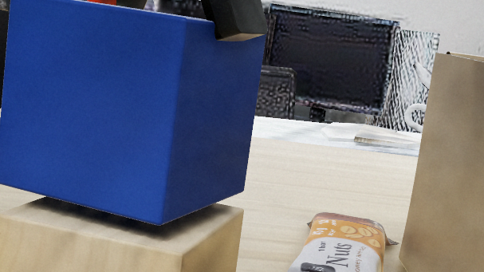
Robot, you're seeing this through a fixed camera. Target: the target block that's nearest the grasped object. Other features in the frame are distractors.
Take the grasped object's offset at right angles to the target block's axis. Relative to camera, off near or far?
Far

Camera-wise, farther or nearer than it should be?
Farther

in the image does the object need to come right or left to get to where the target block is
right
